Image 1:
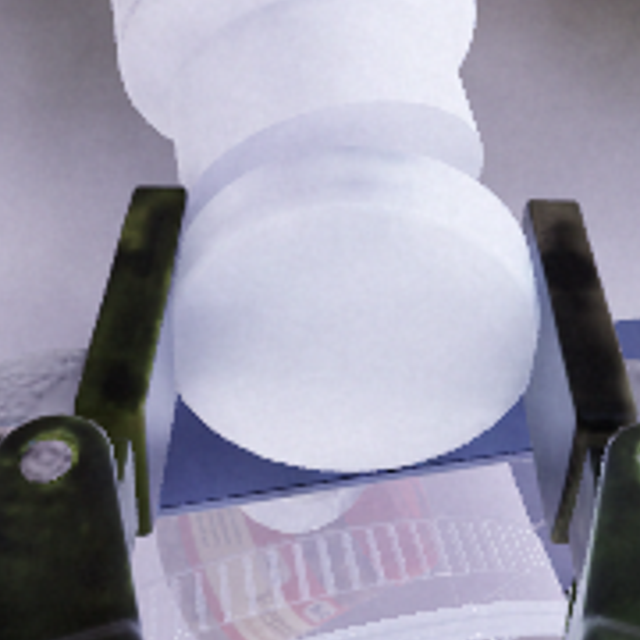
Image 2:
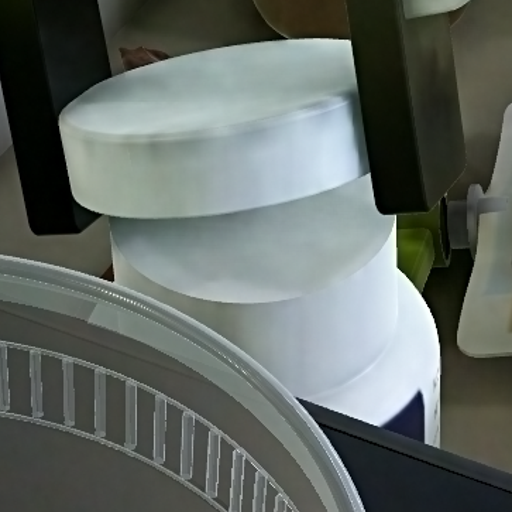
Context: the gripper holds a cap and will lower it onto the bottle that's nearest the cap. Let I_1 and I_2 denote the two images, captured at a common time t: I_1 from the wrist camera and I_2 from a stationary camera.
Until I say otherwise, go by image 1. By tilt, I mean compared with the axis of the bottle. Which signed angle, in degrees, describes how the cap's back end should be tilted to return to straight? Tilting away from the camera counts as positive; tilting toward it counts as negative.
+20.4°
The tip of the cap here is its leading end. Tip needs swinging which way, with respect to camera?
Toward the camera.
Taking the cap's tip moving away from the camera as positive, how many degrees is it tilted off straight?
20.4°
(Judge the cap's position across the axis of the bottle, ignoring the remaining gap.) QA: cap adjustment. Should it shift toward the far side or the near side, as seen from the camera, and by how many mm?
Near side, 4.6 mm
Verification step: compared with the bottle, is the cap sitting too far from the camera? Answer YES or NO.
YES
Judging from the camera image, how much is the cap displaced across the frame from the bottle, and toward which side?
0.9 mm toward the left
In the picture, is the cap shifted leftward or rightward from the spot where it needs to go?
It's shifted leftward.
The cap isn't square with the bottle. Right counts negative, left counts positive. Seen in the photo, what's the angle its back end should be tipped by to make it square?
-9.8°
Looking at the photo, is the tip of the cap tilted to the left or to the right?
To the right.
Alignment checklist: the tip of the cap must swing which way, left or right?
left
